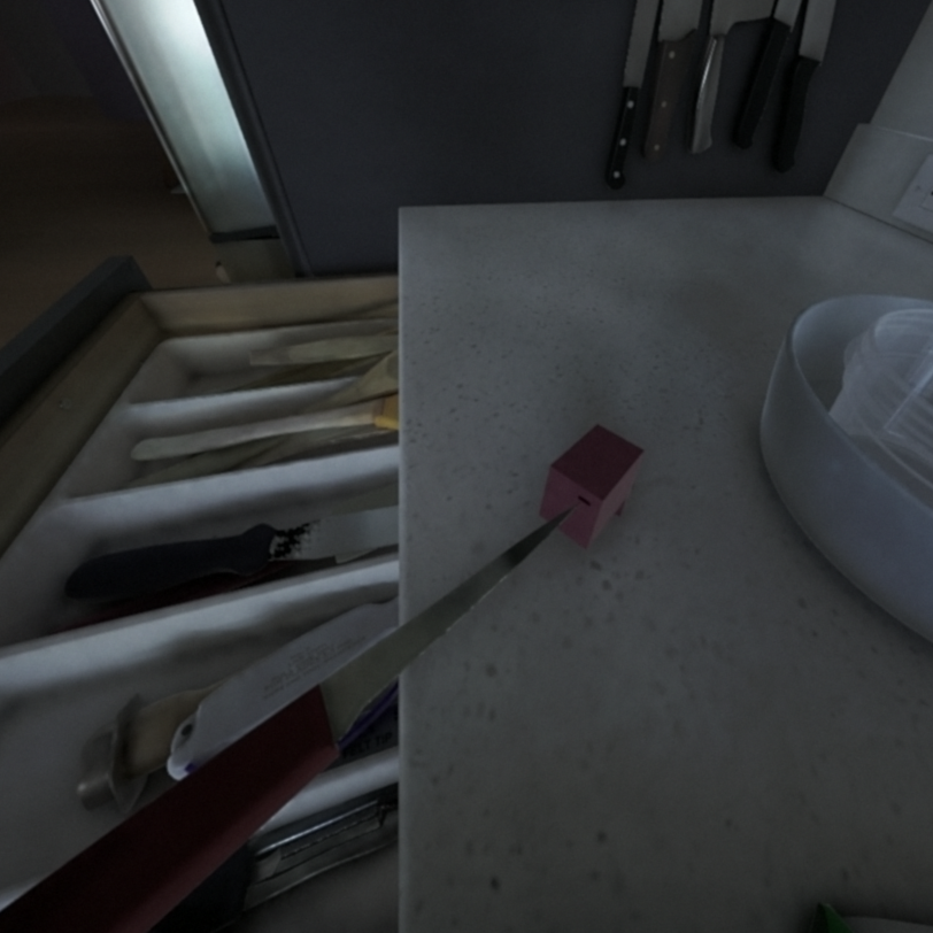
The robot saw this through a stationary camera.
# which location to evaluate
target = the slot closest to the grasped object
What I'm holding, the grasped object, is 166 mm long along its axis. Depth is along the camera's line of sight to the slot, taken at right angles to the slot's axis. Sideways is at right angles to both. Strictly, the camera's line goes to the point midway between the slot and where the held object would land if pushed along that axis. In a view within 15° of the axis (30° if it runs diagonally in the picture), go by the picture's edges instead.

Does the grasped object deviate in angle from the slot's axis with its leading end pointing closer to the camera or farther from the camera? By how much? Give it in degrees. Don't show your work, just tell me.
11° closer
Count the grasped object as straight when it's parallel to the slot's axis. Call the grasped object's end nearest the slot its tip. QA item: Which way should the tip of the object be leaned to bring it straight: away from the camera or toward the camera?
The tip should be leaned 11° away from the camera.
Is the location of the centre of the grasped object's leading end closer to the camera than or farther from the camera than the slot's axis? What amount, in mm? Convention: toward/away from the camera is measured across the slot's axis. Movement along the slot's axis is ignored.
4.0 mm closer
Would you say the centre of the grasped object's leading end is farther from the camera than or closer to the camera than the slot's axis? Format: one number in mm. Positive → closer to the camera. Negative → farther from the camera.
+4.0
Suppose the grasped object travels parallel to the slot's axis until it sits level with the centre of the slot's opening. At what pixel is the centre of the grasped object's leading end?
[588, 493]
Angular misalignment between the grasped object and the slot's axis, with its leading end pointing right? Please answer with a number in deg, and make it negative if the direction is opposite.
+8
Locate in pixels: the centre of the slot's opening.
[584, 500]
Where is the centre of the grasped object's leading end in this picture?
[580, 502]
